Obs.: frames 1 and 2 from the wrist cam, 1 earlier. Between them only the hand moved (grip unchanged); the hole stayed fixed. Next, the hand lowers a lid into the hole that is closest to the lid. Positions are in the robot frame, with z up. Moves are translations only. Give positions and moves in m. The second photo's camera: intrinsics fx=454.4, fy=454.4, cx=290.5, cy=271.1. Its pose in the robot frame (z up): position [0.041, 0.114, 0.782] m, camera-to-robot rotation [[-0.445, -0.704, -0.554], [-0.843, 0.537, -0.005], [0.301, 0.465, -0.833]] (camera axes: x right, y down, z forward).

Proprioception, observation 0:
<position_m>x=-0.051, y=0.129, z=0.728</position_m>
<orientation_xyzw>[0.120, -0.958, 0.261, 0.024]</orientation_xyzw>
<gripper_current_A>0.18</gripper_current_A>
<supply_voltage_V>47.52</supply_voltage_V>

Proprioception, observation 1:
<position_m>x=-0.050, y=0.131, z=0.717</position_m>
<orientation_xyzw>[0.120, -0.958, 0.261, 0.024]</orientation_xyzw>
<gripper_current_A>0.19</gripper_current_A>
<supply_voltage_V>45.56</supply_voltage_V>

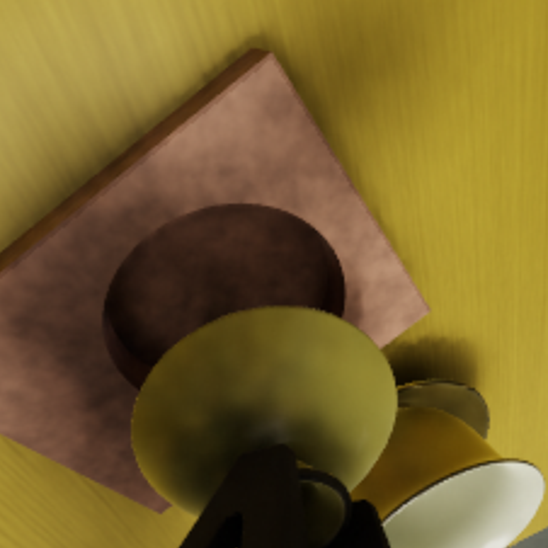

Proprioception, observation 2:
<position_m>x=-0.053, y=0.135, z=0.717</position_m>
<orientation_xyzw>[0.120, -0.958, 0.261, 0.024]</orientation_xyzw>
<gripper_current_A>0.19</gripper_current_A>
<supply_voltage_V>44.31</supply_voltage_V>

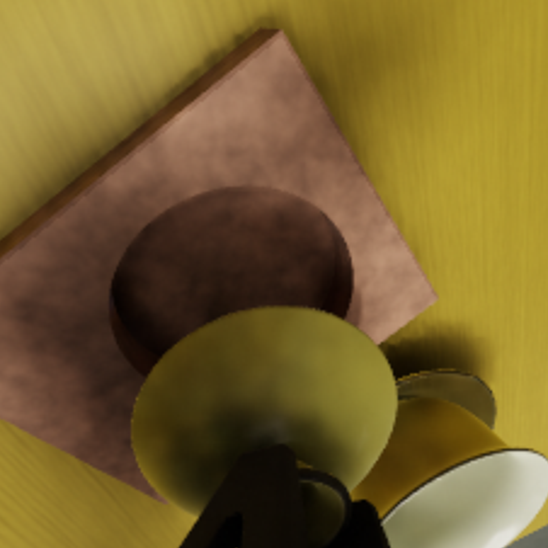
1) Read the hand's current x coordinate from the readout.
-0.053
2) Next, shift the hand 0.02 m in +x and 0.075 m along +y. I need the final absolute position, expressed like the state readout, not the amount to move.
x=-0.033, y=0.210, z=0.717
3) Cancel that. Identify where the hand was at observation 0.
x=-0.051, y=0.129, z=0.728
